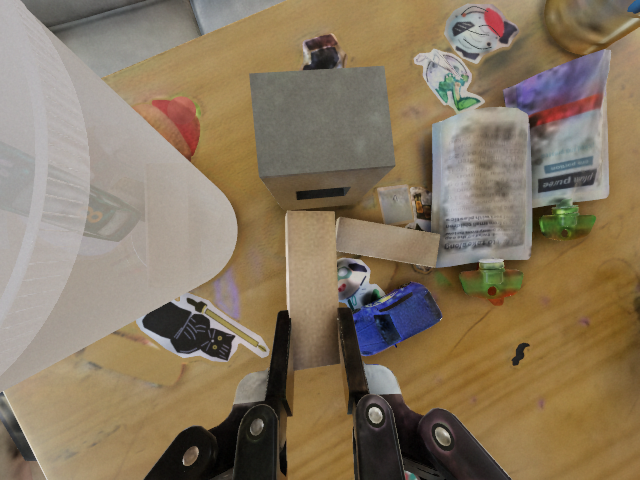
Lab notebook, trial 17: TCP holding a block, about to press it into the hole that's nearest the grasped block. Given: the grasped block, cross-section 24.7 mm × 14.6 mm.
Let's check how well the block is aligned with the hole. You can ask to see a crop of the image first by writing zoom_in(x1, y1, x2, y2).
zoom_in(150, 130, 440, 420)
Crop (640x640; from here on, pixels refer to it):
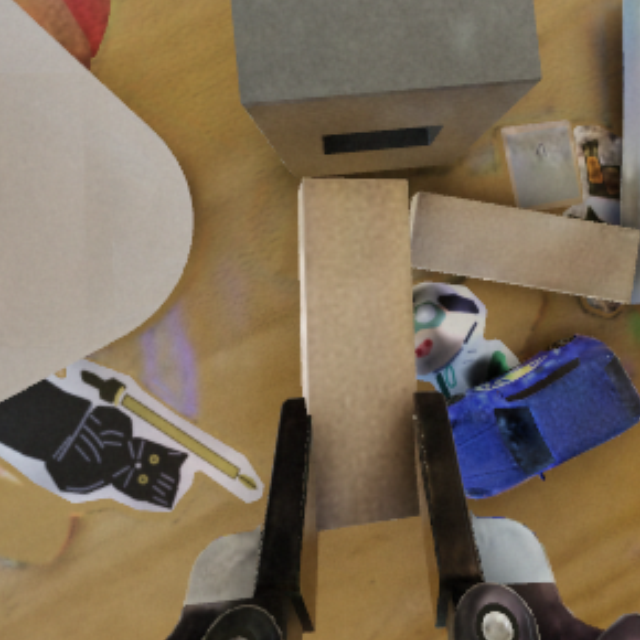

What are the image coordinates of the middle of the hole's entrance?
(379, 140)

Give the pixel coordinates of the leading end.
(351, 184)

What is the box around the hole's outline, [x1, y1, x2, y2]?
[318, 124, 444, 154]

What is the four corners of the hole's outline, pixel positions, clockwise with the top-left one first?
(318, 135), (444, 124), (430, 145), (324, 154)

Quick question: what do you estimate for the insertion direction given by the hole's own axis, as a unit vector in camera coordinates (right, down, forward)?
[-0.10, -0.99, 0.03]

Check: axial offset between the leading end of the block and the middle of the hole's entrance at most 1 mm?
no

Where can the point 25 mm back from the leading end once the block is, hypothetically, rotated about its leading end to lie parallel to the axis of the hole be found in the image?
(361, 287)

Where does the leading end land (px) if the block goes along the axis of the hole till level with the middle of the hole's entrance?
(346, 135)

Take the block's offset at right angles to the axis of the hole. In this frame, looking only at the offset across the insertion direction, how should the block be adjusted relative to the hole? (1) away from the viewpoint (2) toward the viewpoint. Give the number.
1

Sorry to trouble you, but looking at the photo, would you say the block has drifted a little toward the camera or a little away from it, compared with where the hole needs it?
toward

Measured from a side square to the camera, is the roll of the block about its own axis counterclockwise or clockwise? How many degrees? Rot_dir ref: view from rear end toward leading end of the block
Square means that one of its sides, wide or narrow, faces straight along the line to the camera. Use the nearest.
10° clockwise

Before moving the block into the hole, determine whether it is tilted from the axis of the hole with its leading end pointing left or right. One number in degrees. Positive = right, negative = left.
4

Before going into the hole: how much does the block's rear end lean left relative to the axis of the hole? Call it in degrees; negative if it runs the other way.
4

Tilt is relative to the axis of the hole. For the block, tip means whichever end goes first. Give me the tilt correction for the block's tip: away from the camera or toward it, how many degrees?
Toward the camera, 4°

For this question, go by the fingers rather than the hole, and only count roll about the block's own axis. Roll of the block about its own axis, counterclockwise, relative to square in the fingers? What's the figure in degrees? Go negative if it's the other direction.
-12

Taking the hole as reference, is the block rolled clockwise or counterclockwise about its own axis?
clockwise
